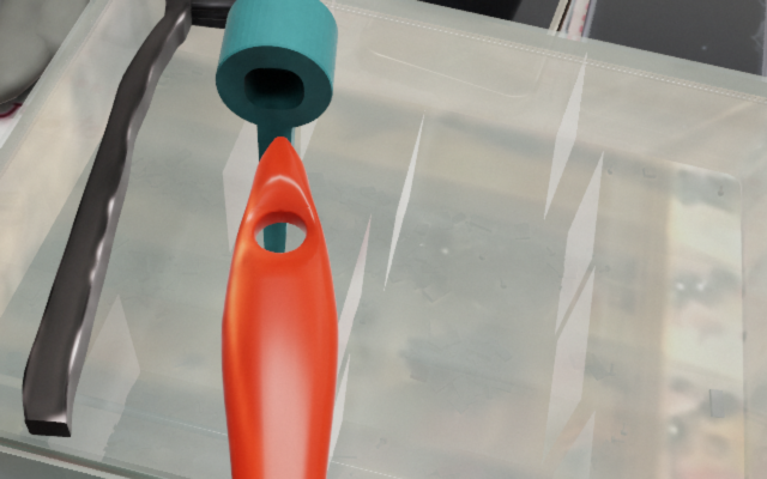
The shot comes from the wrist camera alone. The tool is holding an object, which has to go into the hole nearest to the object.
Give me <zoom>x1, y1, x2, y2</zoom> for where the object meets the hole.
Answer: <zoom>90, 0, 380, 290</zoom>
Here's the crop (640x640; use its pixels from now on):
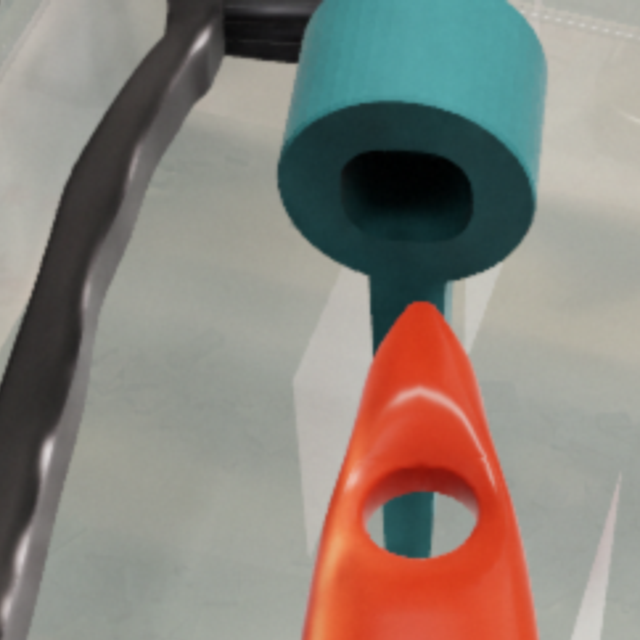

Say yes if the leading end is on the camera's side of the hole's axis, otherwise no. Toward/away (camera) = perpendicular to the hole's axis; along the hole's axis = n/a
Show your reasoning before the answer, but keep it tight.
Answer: Leading end at [422, 312], hole at [406, 197]
Gap along the axis ≈ 4.6 mm
Pushed straight in, it lands at [426, 279]
Its miss has a component of 78.1 px away from the camera
Scale that way ≈ 6.87 px/mm
Offset = 78.1 / 6.87 = 11.4 mm
So: No

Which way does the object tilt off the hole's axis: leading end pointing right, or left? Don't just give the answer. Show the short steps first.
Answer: Leading end at [422, 312]
30 mm back along its center line: [421, 553]
If it were straight, that would be at [390, 554]
The difference has a component of 30.3 px right
At about 10.83 px/mm, that's 30.3 / 10.83 = 2.8 mm
Its rear end leans asin(2.8 / 30) = 5° that way, so its leading end points left
So: Left

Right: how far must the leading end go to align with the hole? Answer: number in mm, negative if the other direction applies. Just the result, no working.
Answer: -3.1
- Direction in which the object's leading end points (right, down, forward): [-0.06, -0.81, 0.58]
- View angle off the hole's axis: 46°
